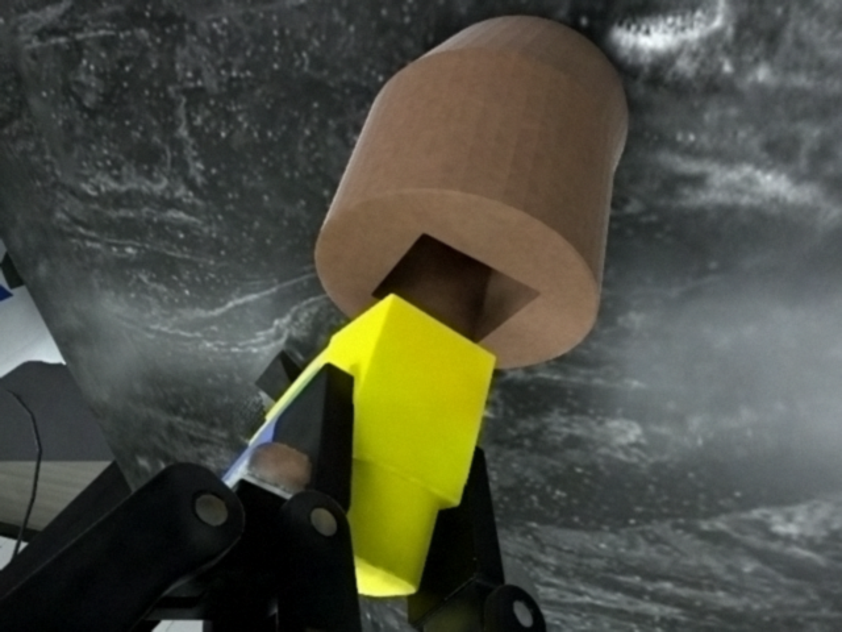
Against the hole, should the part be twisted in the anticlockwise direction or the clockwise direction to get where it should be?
anticlockwise
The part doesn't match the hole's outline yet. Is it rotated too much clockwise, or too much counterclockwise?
It's rotated too much clockwise.
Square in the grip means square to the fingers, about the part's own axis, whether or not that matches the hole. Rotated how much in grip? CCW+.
+2.3°
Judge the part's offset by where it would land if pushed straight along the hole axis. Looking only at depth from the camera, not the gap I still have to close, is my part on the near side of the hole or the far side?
It's on the far side.
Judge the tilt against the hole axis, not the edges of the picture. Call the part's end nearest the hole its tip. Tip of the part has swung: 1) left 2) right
2
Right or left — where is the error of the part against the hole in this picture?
Left
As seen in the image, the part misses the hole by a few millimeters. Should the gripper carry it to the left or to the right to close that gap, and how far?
To the right, 6.3 mm
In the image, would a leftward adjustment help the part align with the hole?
No
